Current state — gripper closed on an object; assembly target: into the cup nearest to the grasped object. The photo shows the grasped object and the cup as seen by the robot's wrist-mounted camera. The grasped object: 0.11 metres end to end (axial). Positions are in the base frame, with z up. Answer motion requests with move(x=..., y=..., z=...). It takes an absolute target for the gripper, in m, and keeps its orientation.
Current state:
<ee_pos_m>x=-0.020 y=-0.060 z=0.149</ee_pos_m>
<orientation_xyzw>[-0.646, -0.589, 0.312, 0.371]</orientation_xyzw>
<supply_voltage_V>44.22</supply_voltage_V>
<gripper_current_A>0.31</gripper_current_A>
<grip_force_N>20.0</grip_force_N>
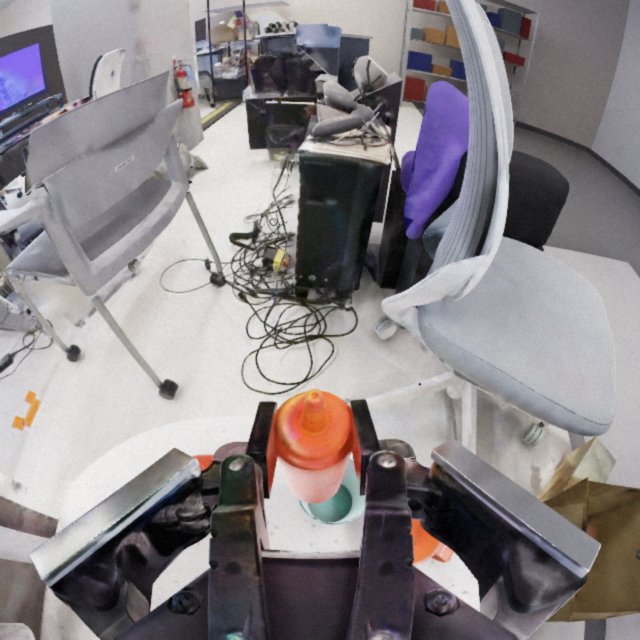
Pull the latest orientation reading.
[-0.646, -0.589, 0.312, 0.371]
